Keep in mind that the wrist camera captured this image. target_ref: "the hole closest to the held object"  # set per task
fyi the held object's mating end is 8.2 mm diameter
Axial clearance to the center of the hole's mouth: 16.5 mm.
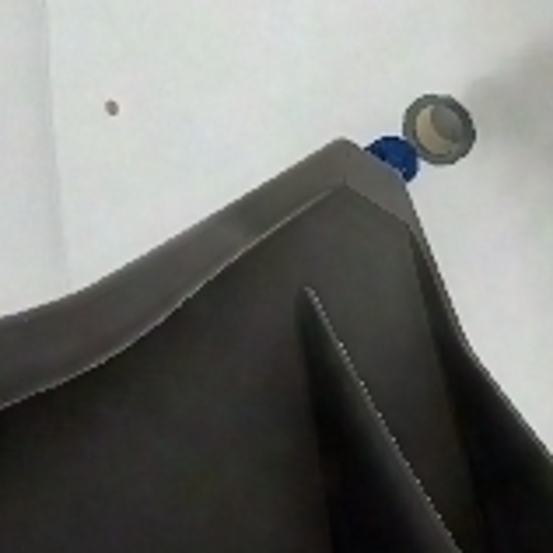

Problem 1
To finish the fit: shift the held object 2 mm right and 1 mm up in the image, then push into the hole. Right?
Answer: Yes. It's already straight, so go ahead.
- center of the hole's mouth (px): (438, 130)
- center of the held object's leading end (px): (393, 160)
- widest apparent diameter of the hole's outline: 52 px
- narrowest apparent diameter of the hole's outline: 48 px
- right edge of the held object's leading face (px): (419, 163)
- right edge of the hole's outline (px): (463, 132)
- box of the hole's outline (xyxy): [413, 105, 463, 155]
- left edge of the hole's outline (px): (413, 128)
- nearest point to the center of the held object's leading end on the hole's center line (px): (406, 154)
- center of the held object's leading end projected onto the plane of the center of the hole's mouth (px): (426, 136)
